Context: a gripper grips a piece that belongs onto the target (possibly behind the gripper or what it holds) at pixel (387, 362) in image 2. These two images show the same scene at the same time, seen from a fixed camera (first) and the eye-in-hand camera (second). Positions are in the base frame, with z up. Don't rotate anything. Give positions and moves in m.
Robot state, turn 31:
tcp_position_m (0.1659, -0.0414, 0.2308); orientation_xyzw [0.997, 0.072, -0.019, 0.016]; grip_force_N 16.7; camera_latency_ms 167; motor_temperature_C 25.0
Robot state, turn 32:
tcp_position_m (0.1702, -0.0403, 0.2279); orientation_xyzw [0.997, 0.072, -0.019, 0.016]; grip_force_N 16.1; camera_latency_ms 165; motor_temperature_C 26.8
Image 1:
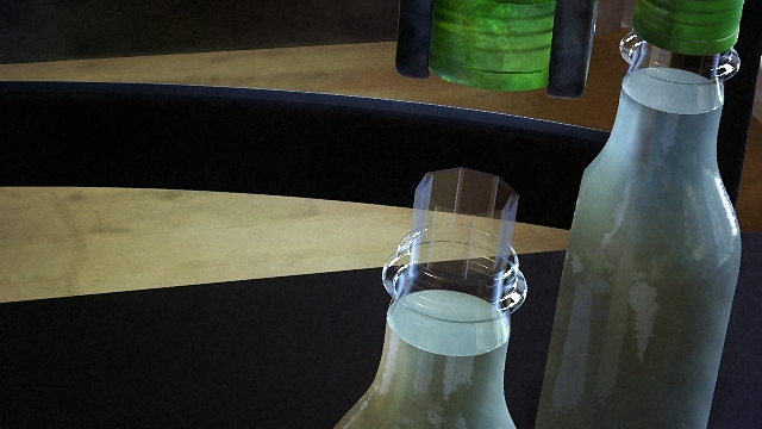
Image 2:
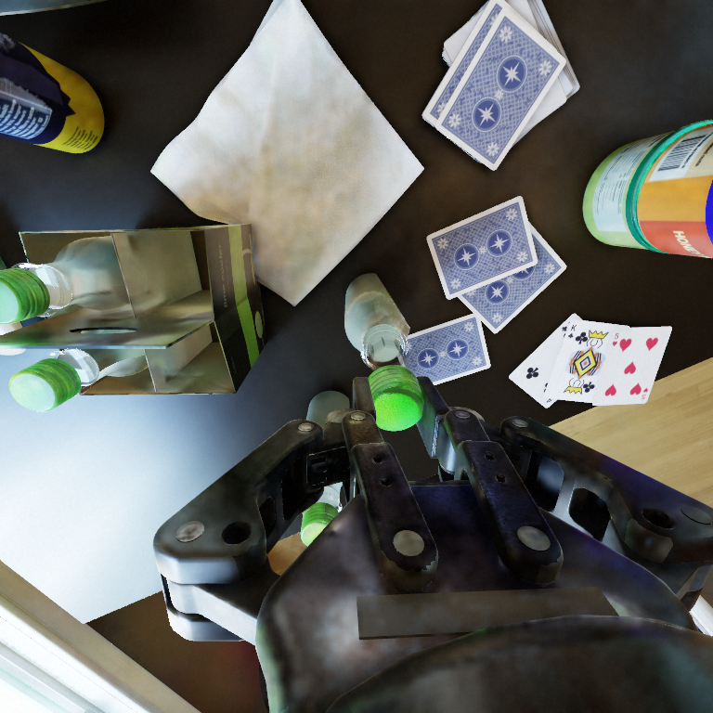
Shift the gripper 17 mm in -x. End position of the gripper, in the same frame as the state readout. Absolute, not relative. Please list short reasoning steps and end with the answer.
Now at (0.1702, -0.0403, 0.2279)
Move by (-0.0170, 0.0000, 0.0000)
x: 0.1702 - 0.0170 = 0.1532
y: -0.0403 + 0.0000 = -0.0403
z: 0.2279 + 0.0000 = 0.2279
Final answer: (0.1532, -0.0403, 0.2279)
